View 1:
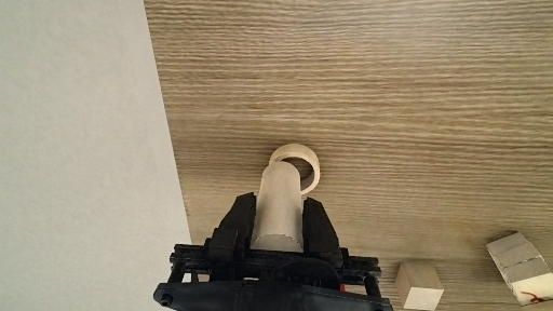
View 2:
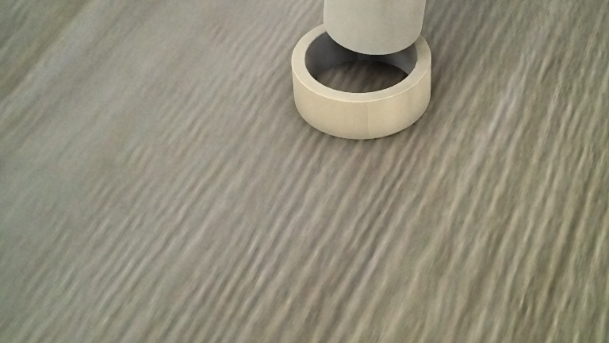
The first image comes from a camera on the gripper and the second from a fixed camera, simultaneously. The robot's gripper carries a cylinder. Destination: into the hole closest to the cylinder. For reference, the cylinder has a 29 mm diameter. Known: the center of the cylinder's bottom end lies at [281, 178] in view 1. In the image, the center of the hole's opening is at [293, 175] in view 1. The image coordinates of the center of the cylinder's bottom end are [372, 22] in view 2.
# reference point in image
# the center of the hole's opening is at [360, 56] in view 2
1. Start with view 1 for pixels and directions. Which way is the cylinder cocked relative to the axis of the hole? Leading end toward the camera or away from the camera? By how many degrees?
away, 7 degrees
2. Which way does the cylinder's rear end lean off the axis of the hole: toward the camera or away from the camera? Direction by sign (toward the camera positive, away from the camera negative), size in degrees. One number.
7
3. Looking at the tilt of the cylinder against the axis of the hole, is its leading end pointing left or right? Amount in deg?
left, 1 degree
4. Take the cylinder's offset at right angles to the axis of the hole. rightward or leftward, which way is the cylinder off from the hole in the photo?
leftward
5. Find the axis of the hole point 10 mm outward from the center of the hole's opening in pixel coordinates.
[293, 182]
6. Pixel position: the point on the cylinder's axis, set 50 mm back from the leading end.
[278, 214]
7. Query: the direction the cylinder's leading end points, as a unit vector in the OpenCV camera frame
[0.04, -0.38, 0.92]
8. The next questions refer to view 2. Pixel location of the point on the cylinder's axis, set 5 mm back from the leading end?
[373, 9]
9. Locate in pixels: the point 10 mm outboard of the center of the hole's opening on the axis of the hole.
[359, 28]
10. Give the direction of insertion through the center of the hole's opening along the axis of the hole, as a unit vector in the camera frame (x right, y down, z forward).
[0.06, 0.72, 0.69]
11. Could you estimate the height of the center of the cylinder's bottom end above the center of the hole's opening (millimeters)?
5 mm
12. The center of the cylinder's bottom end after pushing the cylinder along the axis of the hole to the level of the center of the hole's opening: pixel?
[372, 37]
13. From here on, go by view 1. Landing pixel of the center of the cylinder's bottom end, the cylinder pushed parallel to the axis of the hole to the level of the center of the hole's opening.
[281, 174]
